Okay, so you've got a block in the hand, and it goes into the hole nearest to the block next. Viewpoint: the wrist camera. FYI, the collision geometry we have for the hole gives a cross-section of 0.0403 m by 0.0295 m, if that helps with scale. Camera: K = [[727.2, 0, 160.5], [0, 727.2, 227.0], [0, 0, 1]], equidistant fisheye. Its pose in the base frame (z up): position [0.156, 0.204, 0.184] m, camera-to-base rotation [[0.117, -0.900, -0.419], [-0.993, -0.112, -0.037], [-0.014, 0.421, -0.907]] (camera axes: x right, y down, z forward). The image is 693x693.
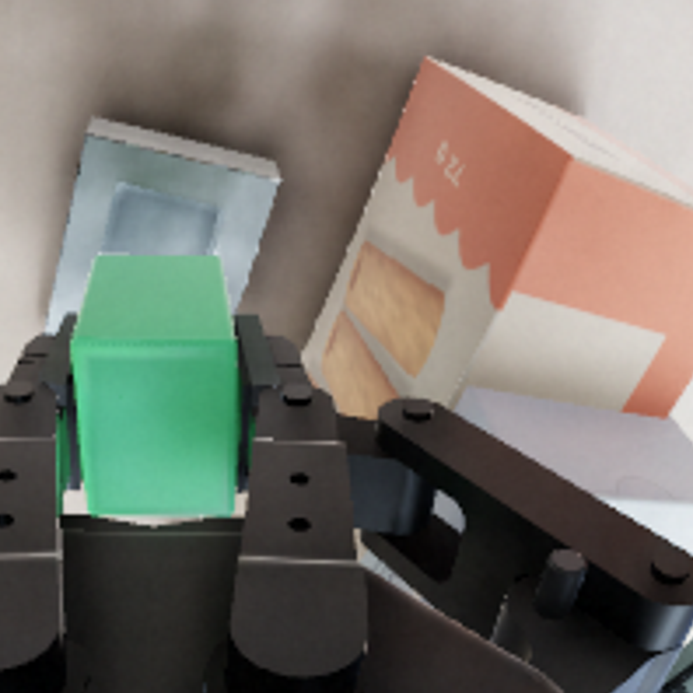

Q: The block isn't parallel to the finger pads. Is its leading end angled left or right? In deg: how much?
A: 0°
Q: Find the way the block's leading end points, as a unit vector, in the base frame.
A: [-0.10, -0.01, -1.00]
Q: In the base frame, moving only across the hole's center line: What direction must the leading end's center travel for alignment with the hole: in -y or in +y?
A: +y
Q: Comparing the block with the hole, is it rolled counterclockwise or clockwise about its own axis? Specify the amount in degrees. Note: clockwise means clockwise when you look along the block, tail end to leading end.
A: counterclockwise, 15°
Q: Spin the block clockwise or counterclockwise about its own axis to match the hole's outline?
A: clockwise
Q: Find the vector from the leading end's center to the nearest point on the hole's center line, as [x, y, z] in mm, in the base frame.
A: [-0.2, 2.1, 0.0]
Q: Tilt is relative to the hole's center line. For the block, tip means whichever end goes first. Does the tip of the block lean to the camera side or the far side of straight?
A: It leans to the far side, by 6°.
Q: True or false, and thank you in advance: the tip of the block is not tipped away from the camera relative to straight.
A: False
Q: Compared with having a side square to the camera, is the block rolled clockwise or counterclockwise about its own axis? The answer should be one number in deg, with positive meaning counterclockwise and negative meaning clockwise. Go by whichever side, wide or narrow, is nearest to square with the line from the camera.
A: 3
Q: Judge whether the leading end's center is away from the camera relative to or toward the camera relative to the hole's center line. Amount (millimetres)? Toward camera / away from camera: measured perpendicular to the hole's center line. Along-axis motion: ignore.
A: 0.0 mm
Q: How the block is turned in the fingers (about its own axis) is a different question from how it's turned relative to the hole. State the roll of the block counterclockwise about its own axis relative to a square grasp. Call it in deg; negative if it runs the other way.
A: 2
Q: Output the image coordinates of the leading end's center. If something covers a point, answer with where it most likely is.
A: (161, 333)
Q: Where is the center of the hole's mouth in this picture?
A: (154, 263)
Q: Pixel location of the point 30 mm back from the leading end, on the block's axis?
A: (159, 407)
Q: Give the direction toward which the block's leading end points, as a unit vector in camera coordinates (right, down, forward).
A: [0.01, -0.33, 0.94]
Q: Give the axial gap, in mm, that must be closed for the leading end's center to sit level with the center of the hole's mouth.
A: 33.5 mm
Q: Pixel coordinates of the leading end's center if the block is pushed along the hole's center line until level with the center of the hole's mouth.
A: (163, 263)
